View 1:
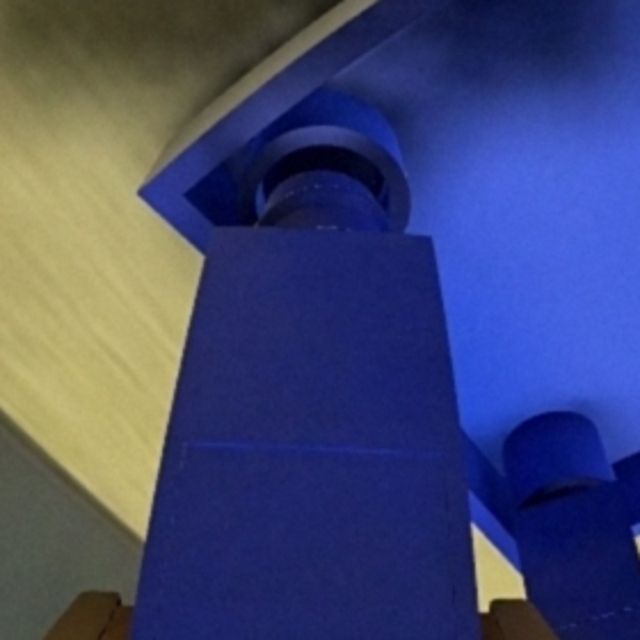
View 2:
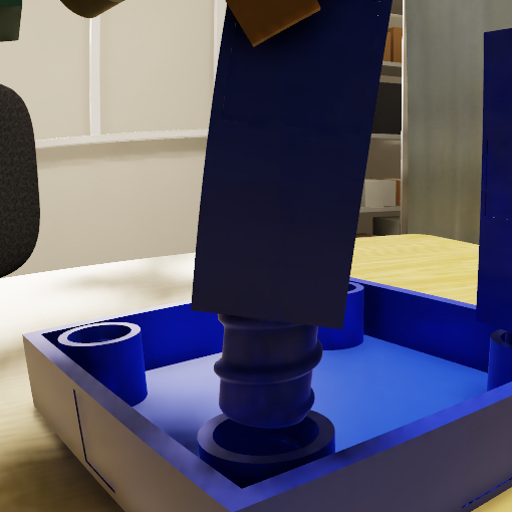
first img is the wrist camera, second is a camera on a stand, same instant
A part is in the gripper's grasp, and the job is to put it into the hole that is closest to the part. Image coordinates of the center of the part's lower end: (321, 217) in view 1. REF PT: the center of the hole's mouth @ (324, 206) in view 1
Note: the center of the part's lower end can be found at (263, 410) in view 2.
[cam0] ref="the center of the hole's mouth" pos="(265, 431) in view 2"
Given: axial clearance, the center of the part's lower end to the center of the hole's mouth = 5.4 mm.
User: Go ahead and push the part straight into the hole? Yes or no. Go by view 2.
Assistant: No. Swing the part's rear end 8° left, pivoting on its leading end. Then slide it straight in.
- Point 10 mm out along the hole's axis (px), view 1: (323, 230)
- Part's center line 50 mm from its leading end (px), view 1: (312, 444)
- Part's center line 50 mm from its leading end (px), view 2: (288, 184)
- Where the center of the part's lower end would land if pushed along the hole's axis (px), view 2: (264, 432)
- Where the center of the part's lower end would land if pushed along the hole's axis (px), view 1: (321, 205)

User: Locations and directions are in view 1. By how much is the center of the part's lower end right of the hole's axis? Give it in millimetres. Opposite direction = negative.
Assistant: -0.4
